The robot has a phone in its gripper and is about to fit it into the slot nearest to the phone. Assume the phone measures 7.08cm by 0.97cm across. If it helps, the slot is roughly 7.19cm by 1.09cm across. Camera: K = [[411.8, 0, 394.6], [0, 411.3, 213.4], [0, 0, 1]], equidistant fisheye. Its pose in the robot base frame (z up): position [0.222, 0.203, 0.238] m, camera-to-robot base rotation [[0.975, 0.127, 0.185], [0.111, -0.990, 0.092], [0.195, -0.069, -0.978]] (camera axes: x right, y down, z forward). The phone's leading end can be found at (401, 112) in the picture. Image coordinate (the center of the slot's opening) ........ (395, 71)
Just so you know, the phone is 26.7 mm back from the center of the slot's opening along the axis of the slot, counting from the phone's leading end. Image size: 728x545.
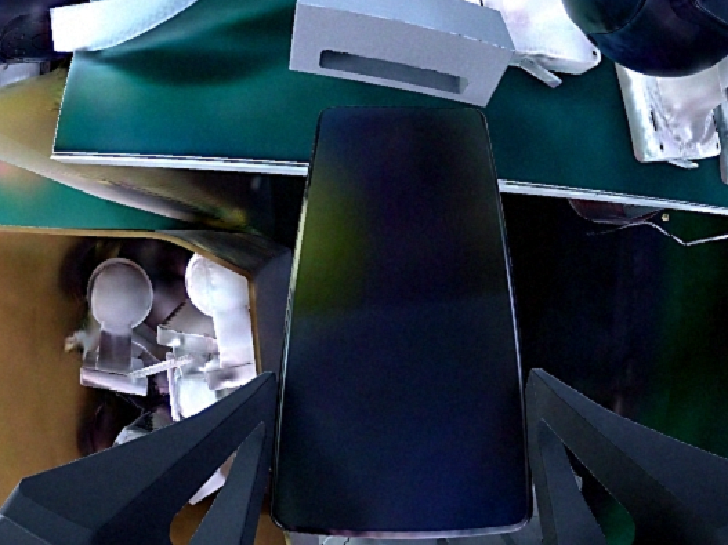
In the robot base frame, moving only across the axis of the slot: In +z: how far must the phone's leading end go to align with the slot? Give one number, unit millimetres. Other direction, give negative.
1.6
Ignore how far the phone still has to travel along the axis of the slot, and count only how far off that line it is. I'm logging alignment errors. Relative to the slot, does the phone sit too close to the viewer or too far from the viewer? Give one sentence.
It sits too far from the viewer.
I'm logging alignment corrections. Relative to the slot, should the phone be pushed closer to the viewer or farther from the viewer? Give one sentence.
It should be pushed closer to the viewer.
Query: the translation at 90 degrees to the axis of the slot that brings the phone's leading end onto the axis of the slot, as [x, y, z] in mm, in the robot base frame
[-3.5, 0.9, 1.6]
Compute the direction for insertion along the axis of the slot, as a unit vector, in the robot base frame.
[0.00, 0.87, -0.49]
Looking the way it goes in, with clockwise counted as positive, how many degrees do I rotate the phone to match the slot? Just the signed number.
+14
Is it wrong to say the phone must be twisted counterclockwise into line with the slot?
Yes
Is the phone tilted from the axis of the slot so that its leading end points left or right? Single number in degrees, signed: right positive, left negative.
0
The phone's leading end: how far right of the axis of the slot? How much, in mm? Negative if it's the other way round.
3.0
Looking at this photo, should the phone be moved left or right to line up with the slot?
It should be moved left.
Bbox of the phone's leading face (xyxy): [324, 104, 479, 122]
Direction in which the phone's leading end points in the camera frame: [0.01, -0.83, 0.56]
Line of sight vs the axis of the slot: 36 deg
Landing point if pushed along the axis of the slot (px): (401, 75)
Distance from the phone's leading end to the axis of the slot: 3.9 mm
